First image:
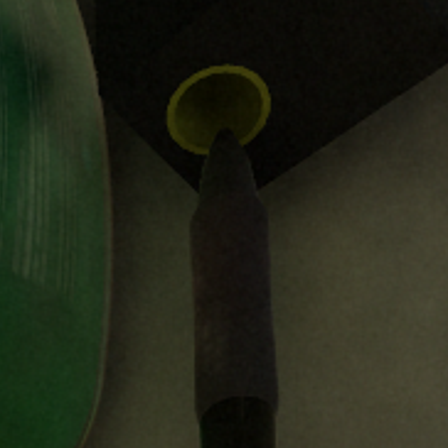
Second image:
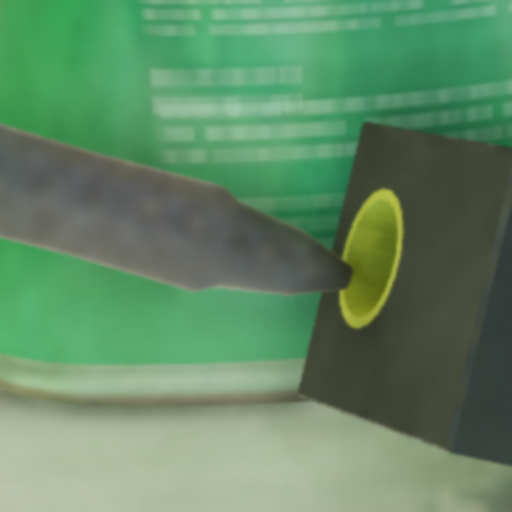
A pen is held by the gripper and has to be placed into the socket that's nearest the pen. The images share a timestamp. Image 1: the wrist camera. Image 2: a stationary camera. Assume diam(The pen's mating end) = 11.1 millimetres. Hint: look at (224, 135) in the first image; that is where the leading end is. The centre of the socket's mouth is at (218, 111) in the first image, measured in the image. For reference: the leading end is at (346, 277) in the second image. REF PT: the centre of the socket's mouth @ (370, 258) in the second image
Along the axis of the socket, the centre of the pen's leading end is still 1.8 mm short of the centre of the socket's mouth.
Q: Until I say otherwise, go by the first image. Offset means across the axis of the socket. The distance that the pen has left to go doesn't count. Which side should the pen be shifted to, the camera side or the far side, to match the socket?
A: The camera side, 2.4 mm.

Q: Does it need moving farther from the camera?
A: No.

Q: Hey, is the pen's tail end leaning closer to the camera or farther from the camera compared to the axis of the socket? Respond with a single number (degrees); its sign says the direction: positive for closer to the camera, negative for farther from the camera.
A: 2

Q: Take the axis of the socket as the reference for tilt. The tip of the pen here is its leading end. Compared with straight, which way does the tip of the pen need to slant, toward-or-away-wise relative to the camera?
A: Toward the camera
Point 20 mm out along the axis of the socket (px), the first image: (225, 230)
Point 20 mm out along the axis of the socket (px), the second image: (191, 215)
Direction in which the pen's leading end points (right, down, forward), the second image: [0.90, 0.25, 0.37]
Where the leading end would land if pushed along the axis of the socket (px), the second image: (362, 280)
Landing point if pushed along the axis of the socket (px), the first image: (223, 125)
